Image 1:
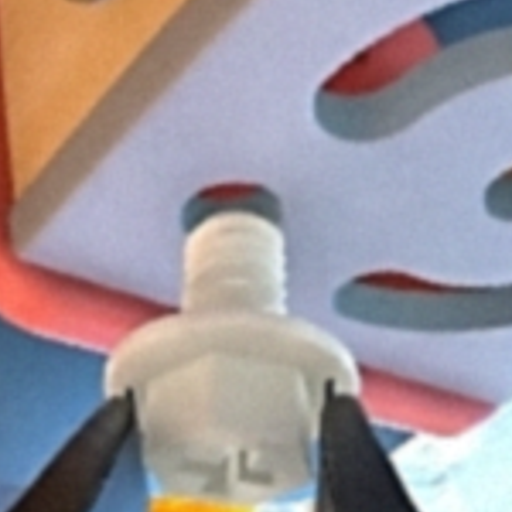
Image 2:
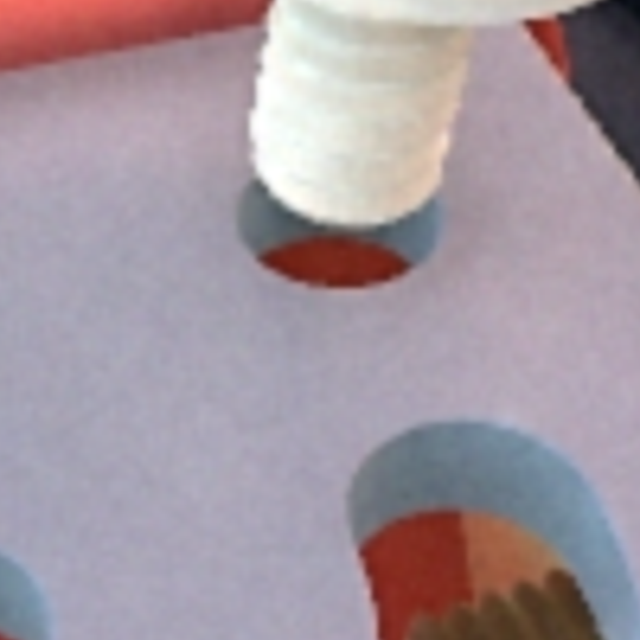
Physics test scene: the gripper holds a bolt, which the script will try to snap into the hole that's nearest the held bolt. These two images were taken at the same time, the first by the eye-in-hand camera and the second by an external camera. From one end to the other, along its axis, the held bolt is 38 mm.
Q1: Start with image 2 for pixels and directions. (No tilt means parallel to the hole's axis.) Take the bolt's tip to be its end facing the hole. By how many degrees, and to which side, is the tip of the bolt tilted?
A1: 8° to the left
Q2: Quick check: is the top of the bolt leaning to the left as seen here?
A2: No.
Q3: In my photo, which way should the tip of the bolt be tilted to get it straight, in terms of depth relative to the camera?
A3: Away from the camera
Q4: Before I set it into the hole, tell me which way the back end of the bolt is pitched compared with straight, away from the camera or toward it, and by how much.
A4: Away from the camera by 3°
